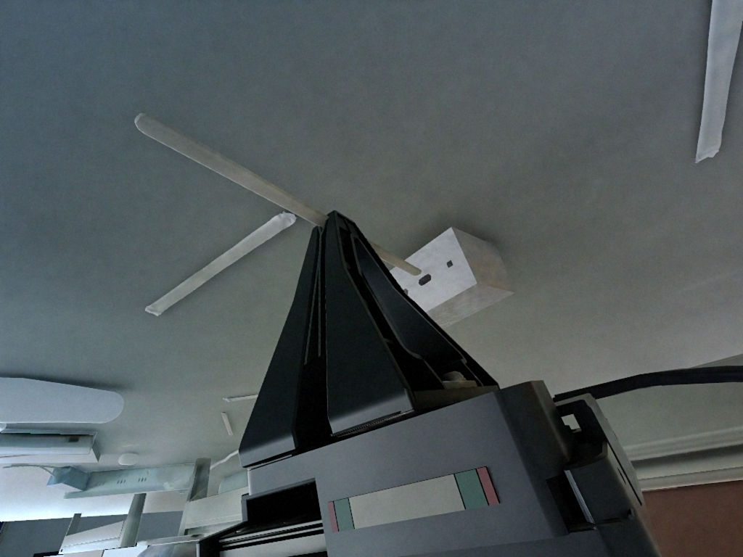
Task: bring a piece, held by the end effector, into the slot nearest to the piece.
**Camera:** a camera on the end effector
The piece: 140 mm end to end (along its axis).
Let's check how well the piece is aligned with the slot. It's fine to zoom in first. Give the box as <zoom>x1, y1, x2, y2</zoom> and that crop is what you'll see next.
<zoom>350, 220, 450, 320</zoom>
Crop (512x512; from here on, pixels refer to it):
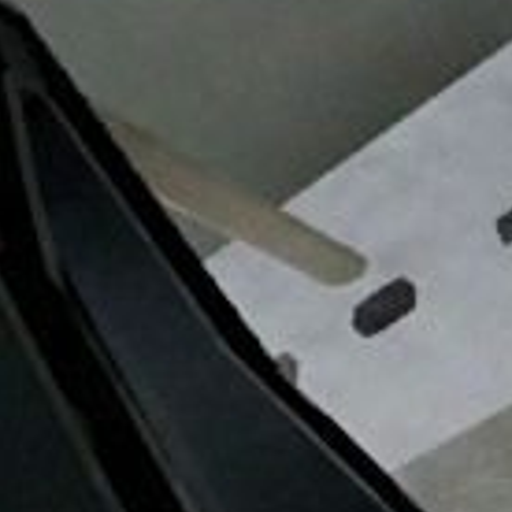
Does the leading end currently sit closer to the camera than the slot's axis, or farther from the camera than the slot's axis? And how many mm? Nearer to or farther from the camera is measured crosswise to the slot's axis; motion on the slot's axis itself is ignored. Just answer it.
1.9 mm farther
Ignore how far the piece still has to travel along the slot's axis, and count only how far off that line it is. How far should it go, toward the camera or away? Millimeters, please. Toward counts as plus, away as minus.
+1.9 mm
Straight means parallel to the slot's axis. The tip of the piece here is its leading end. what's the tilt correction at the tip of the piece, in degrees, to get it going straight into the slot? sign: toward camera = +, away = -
+8°
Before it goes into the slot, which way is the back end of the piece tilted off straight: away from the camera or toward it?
The back end is tilted 8° toward the camera.
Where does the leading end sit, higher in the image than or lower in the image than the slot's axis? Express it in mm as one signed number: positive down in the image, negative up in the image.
-2.6
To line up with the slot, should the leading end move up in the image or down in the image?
Down
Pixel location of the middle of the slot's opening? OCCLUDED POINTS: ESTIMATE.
(384,307)
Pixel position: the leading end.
(354,276)
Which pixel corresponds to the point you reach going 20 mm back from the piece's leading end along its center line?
(264,226)
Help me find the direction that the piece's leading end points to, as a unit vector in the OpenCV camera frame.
[0.56, 0.24, 0.79]
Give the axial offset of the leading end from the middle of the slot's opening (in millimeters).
3.8
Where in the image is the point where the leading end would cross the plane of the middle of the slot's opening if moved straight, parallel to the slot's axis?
(375,281)
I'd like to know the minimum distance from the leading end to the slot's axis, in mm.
3.2
